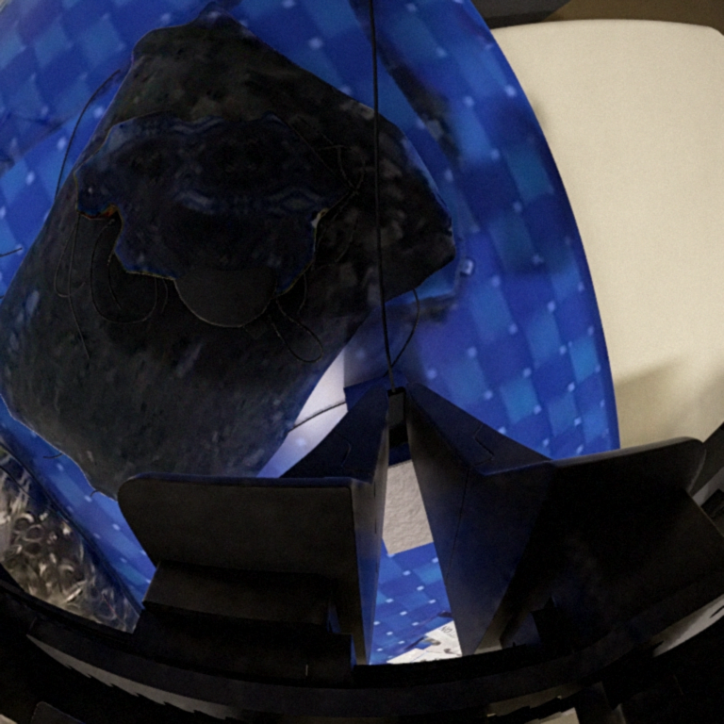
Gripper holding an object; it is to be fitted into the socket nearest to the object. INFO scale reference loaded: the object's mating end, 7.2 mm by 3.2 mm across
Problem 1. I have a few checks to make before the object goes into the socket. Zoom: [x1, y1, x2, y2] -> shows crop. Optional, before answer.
[330, 300, 490, 460]
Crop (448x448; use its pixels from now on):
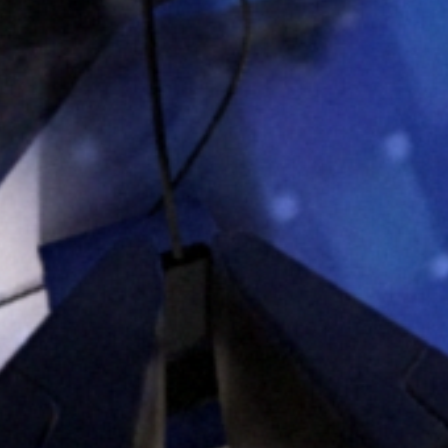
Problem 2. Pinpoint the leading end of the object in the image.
(185, 341)
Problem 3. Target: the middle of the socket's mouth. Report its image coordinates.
(193, 377)
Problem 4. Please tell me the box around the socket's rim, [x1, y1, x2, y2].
[134, 341, 256, 412]
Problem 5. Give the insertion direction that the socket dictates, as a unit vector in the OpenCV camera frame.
[0.26, 0.89, 0.37]
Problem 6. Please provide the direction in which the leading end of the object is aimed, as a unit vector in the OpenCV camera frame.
[0.04, 0.90, 0.43]
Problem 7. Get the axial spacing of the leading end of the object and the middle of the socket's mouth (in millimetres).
5 mm
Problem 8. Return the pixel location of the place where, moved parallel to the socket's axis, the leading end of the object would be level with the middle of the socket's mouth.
(194, 375)
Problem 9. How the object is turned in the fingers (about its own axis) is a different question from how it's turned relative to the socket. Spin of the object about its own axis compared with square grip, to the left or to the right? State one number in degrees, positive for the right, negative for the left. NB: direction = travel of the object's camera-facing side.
+25
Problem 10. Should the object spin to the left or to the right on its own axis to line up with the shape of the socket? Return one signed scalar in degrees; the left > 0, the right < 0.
+18
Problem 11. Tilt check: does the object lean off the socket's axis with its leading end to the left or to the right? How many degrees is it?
left, 13°
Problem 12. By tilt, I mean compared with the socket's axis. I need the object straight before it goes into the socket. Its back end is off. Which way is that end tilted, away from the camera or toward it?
Toward the camera.
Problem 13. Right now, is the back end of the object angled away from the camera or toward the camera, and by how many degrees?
Toward the camera, 4 degrees
